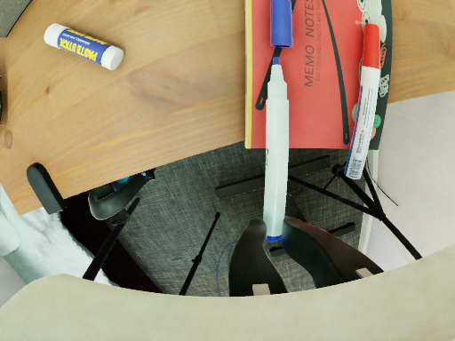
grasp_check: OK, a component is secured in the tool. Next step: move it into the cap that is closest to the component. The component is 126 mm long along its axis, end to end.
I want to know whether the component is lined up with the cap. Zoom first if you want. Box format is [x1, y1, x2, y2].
[210, 20, 310, 120]
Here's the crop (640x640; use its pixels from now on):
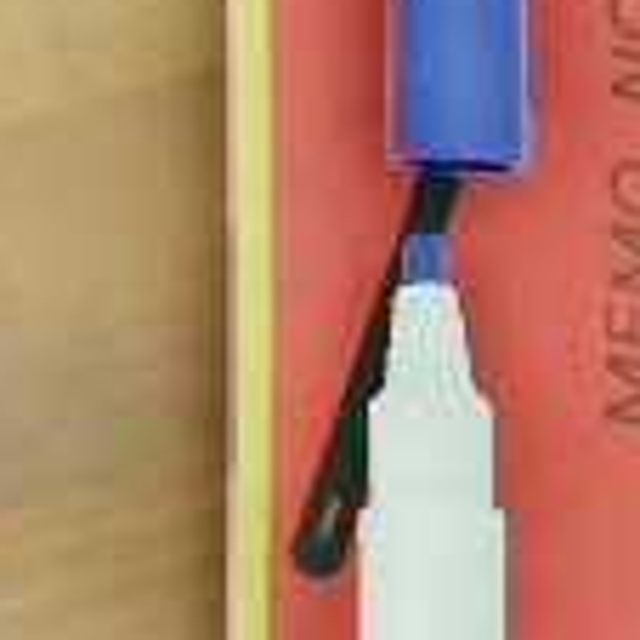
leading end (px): [423, 238]
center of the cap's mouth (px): [458, 165]
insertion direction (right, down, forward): [-0.01, -0.90, -0.44]
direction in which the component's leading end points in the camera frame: [-0.01, -0.98, -0.20]
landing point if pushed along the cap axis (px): [423, 152]
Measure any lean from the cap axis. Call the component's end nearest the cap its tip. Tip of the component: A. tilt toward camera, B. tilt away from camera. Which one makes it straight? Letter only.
A
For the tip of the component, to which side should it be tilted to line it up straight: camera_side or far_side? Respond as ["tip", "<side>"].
["tip", "camera_side"]
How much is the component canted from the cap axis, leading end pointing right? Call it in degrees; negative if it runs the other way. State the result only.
-3
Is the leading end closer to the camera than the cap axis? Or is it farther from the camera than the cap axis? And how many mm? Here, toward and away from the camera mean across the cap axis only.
Hard to tell from this view: somewhere between 23 mm closer and 4 mm closer. A closer look or another angle would help.
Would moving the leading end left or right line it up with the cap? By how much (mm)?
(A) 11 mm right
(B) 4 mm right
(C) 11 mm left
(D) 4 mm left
B
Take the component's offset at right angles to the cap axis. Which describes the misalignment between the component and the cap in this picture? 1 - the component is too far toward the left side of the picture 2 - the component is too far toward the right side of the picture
1
